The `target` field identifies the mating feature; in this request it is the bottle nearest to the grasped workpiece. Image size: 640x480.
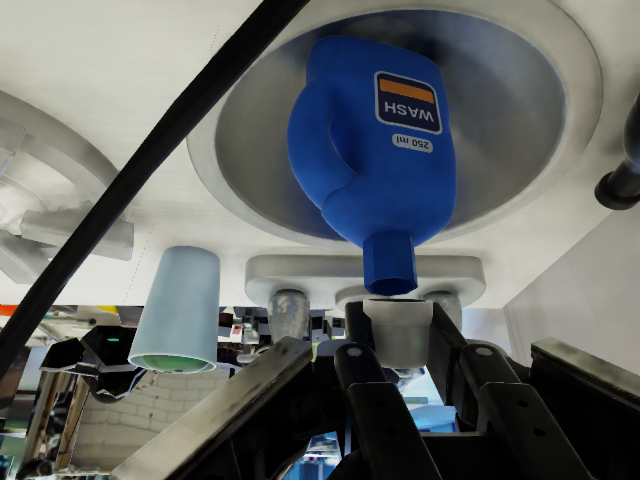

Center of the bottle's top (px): (391, 287)
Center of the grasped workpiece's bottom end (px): (397, 300)
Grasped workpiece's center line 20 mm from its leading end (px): (397, 355)
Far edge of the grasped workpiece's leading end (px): (398, 298)
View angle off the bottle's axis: 67.9°
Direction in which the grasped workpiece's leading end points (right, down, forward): [0.01, -1.00, 0.08]
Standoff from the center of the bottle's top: 5.3 mm
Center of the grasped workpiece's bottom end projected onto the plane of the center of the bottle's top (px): (396, 286)
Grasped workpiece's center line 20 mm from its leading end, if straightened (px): (401, 354)
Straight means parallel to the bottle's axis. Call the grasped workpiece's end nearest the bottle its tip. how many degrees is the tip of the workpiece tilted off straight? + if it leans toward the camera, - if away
+23.5°
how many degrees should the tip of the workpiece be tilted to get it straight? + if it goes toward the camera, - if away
-23.5°
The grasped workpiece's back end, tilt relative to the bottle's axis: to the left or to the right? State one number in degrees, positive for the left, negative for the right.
+4.4
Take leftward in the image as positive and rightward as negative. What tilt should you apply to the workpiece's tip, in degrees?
4.4°
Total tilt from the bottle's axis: 23.9°
